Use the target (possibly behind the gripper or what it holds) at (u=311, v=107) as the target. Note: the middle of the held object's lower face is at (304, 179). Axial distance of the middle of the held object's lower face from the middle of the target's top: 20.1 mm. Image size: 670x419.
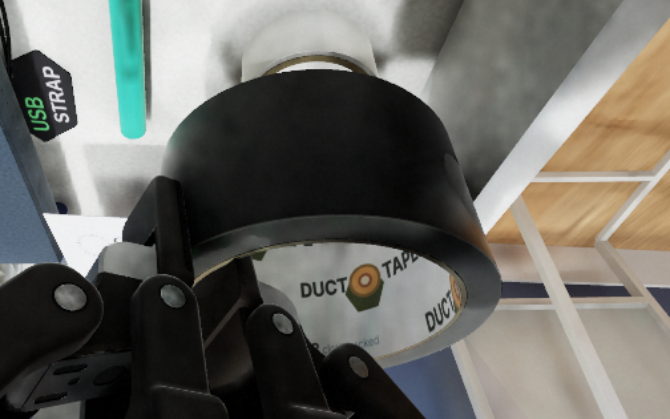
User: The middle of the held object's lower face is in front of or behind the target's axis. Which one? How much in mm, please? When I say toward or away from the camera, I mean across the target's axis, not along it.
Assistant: 14 mm behind
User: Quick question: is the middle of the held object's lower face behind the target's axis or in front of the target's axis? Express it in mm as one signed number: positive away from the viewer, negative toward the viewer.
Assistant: 14
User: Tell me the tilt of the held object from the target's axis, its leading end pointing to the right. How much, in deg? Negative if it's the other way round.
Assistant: -0.1
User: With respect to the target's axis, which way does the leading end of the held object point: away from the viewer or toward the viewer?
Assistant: Away
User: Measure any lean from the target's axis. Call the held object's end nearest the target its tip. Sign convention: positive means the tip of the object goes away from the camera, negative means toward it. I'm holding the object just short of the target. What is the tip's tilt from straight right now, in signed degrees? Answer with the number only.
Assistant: 1.7
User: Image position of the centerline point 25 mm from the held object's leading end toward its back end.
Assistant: (310, 243)
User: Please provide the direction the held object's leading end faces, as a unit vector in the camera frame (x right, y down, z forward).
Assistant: [-0.01, -0.76, 0.65]
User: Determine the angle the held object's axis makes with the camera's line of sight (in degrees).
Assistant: 51.8
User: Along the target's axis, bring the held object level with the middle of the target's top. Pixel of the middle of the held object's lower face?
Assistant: (300, 135)
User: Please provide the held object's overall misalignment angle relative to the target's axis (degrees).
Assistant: 1.7
